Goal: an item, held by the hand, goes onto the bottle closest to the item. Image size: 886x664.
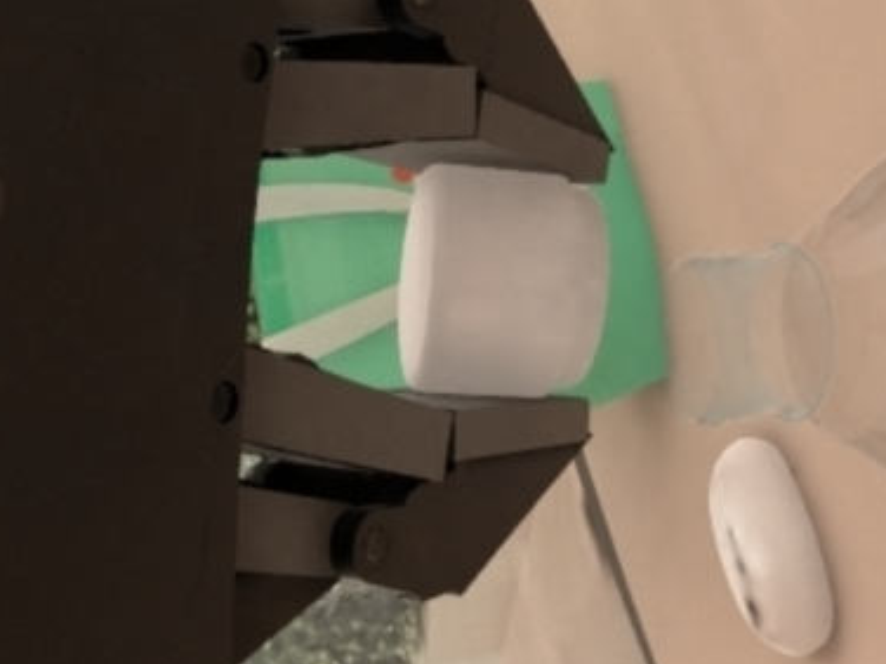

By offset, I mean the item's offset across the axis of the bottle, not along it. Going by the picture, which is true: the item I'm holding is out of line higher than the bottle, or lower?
higher
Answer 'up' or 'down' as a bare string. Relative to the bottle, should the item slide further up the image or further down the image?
down
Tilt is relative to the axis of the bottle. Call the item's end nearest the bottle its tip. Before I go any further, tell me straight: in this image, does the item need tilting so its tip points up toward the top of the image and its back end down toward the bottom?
Yes
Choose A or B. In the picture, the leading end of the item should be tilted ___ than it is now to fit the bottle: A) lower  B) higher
B
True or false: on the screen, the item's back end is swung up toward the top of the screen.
True
